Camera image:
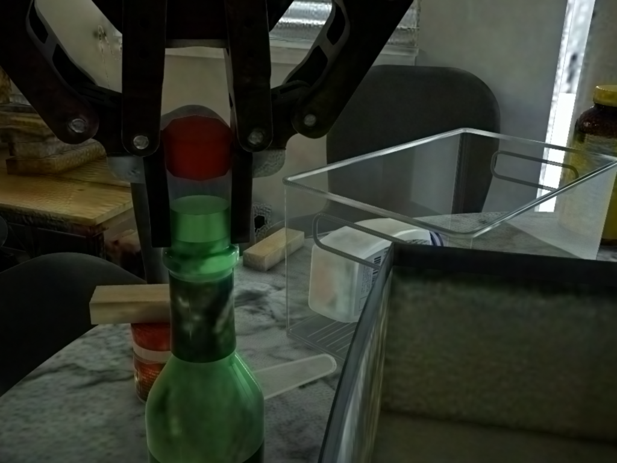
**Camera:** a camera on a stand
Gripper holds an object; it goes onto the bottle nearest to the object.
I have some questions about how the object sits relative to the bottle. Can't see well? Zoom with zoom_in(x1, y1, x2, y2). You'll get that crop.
zoom_in(130, 80, 280, 230)
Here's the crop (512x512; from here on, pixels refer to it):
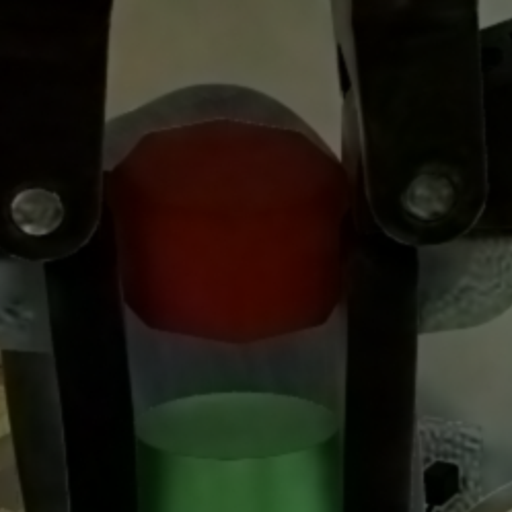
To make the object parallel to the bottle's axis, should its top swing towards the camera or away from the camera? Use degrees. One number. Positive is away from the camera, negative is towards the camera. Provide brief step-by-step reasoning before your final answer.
If it were straight, the object would be seen about 74° from end-on
It's seen about 61° from end-on
Its top leans 74 - 61 = 13° towards the camera, so its lower end points away from the camera
=> +13
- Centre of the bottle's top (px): (236, 423)
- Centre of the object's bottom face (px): (231, 283)
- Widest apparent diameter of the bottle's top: 209 px
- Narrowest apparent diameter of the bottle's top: 67 px
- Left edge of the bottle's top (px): (130, 426)
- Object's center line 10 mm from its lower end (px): (229, 196)
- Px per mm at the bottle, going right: 9.5
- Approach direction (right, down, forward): [-0.03, 0.93, 0.36]
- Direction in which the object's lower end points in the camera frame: [-0.07, 0.82, 0.57]
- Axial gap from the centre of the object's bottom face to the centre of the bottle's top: 15.5 mm
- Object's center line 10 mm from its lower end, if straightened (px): (228, 188)
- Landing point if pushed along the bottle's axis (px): (235, 424)
